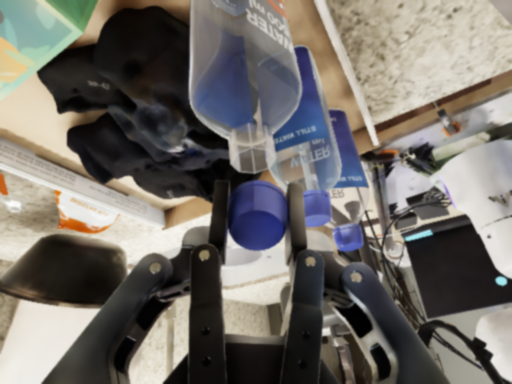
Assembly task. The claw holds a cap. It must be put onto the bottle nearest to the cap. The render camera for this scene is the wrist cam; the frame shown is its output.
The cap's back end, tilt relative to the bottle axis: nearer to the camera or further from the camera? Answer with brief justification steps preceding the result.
If it were straight, the cap would be seen about 63° from end-on
It's seen about 36° from end-on
Its back end leans 63 - 36 = 27° nearer to the camera, so its leading end points further from the camera
=> Nearer
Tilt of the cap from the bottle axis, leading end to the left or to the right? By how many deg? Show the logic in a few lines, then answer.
Leading end at [257, 204]
20 mm back along its center line: [257, 229]
If it were straight, that would be at [261, 240]
The difference has a component of 3.3 px to the left
At about 2.05 px/mm, that's 3.3 / 2.05 = 1.6 mm
Its back end leans asin(1.6 / 20) = 5° that way, so its leading end points to the right
=> Right, 5°
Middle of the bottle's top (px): [253, 161]
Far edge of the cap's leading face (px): [259, 227]
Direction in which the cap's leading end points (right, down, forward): [0.01, -0.55, 0.83]
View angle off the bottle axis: 55°
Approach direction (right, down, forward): [-0.11, -0.87, 0.49]
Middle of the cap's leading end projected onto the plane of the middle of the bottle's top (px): [252, 164]
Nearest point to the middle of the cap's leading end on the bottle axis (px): [258, 202]
